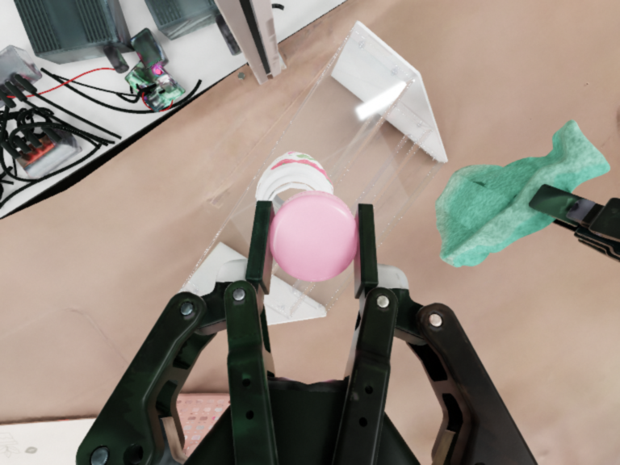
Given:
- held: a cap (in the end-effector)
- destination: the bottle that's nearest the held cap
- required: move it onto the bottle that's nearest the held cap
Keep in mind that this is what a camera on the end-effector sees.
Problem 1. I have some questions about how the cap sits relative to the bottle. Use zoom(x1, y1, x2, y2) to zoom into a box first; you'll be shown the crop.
zoom(230, 110, 420, 300)
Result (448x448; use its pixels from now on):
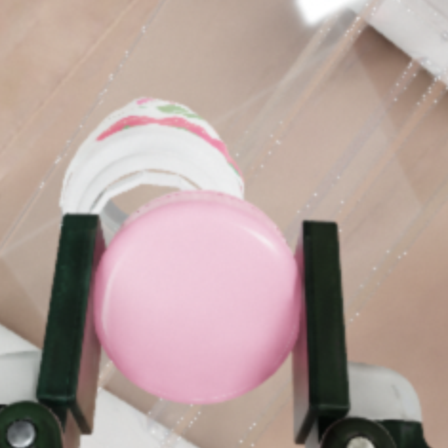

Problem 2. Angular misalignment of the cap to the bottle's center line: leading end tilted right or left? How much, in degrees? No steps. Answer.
right, 4.5°

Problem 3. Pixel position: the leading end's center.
(198, 286)

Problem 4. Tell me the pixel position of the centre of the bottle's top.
(153, 249)

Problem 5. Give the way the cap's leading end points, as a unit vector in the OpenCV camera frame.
[0.03, -0.26, 0.97]

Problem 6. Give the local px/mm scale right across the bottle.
4.2

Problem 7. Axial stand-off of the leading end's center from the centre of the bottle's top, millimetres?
Unclear when looking along the axis: about 14 to 32 mm. A look from the side would settle it.

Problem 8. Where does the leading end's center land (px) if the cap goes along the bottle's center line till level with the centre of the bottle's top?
(192, 259)

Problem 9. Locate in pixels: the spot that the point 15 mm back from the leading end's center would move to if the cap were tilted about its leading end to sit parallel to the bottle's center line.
(203, 307)
